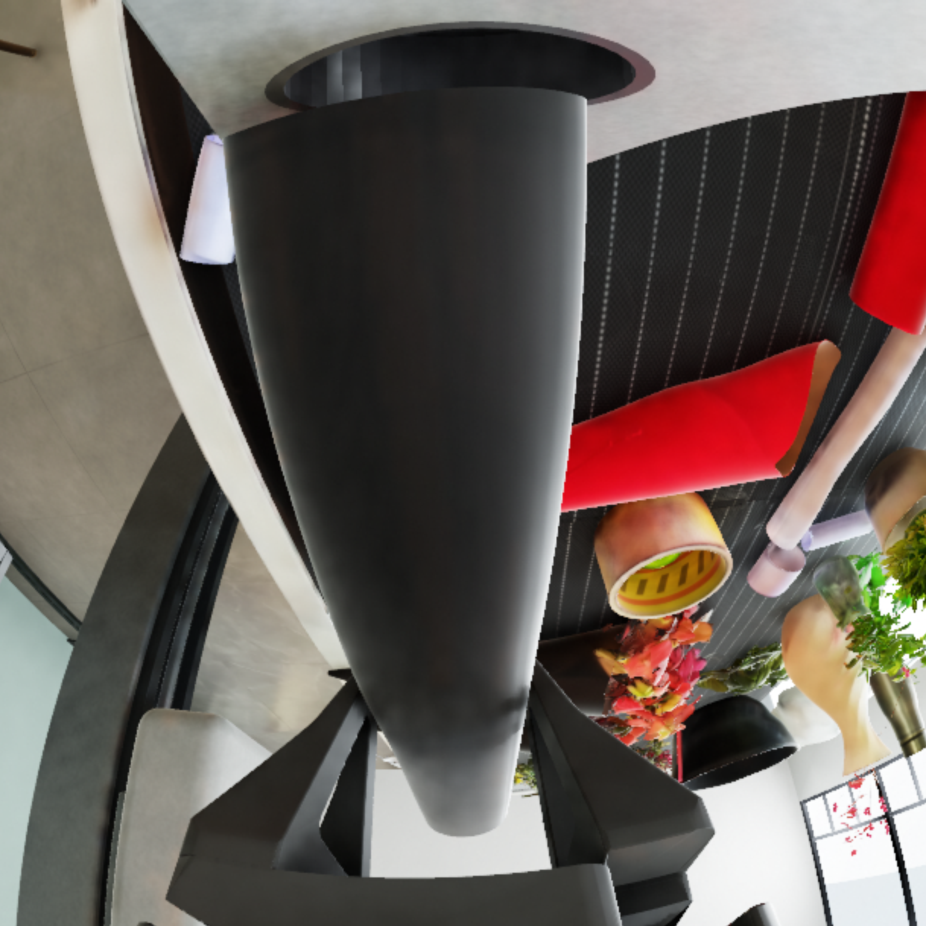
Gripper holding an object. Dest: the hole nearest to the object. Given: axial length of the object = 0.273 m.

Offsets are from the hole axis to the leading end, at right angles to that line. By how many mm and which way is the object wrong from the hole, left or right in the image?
7.3 mm left

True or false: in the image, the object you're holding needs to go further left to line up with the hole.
False

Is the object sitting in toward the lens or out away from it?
in

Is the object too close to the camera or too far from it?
Too close

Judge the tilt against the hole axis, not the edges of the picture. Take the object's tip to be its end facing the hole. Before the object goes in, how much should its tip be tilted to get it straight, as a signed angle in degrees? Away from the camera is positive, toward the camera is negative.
+14°
